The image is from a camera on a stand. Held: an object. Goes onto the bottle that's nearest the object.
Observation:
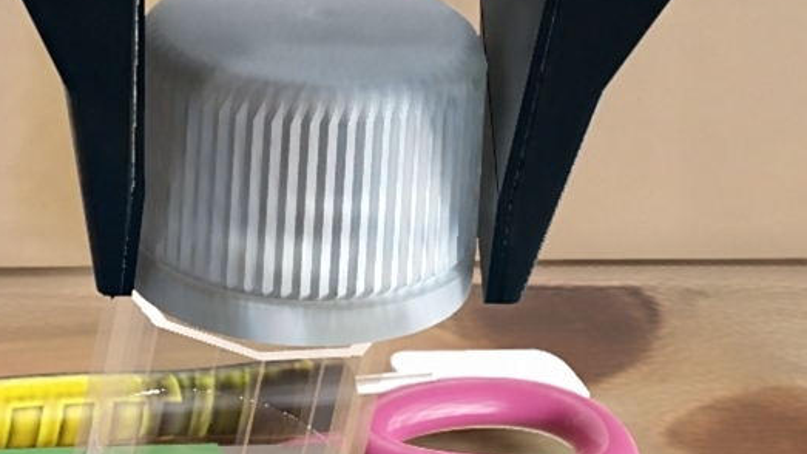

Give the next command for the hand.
Tilt the object's back end 8 degrees to the right, pivoting on its leading end. Move the object 4 mm to the left and 5 mm away from the viewer. Then slide it straight on.

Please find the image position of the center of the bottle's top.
(253, 292)

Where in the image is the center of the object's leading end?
(297, 269)

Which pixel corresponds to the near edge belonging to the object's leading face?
(281, 345)

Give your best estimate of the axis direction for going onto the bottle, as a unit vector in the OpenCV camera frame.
[-0.19, 0.87, 0.45]

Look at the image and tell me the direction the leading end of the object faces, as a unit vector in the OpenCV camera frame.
[-0.05, 0.89, 0.45]

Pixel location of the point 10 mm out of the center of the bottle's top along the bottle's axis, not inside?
(274, 195)

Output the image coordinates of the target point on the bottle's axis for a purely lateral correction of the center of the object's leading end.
(264, 239)

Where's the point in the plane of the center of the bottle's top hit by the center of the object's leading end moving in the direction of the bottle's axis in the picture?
(286, 322)
